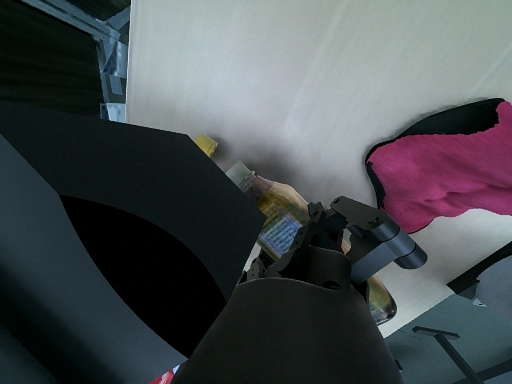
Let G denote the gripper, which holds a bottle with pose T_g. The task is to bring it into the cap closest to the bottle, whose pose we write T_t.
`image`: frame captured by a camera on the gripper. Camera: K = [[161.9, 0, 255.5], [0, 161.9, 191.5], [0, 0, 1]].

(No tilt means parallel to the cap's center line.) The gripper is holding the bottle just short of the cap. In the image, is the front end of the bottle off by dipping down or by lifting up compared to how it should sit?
up

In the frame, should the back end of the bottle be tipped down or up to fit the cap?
up

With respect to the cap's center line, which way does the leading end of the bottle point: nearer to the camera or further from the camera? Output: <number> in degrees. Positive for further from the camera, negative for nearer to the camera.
+15.8

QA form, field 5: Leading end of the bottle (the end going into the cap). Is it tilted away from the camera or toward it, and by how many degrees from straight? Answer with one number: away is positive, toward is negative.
15.8°

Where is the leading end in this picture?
(231, 169)

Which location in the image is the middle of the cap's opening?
(210, 155)

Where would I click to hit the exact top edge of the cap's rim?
(216, 144)

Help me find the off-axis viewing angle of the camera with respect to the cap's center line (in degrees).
86.2

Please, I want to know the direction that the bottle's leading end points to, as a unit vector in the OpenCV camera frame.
[-0.70, -0.71, -0.01]

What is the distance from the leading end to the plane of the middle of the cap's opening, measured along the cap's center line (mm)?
26.8

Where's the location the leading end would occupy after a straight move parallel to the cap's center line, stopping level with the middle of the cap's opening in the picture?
(209, 155)
